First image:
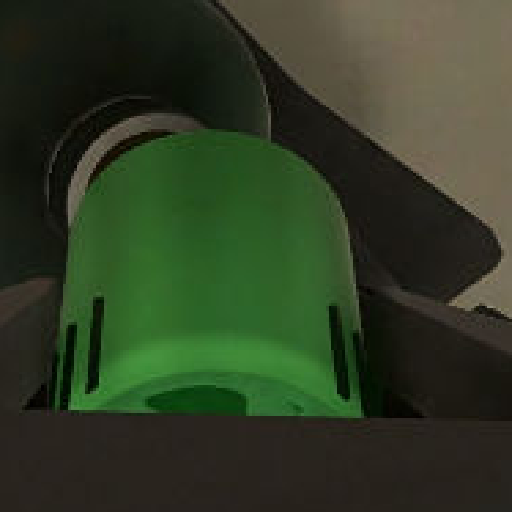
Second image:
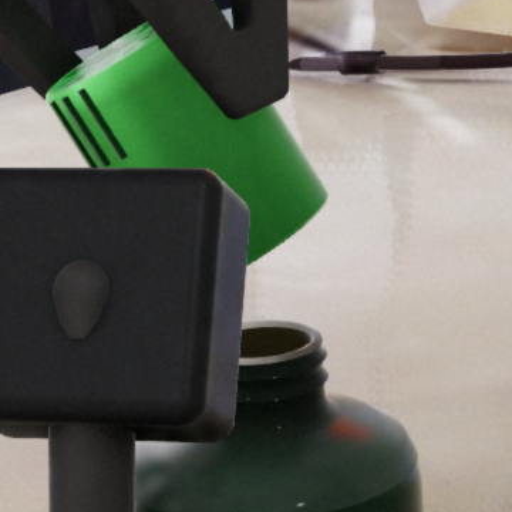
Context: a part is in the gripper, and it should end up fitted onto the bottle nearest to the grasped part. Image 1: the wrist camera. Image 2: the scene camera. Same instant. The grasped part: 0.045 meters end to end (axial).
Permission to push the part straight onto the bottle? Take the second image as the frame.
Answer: Not yet. Swing the part's tail end 27° right and 3° towards the camera, pivoting on its leading end. Move the part 1 mm away from the camera. Then slide it straight on.
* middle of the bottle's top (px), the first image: [154, 202]
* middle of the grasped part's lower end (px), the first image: [209, 249]
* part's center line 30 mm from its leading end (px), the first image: [211, 400]
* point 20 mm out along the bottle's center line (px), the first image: [207, 243]
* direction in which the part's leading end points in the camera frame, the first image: [-0.01, -0.57, 0.82]
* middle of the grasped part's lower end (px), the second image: [249, 242]
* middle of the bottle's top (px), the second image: [259, 338]
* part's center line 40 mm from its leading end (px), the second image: [139, 68]
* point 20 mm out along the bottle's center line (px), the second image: [251, 242]
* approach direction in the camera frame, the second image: [0.05, 0.95, 0.31]
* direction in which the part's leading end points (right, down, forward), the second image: [0.50, 0.82, 0.26]
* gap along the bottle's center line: 20 mm
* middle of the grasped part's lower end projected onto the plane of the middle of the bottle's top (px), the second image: [256, 340]
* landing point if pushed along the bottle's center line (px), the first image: [156, 207]
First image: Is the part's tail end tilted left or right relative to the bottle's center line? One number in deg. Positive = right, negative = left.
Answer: -21
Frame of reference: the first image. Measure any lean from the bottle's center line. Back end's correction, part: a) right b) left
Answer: a
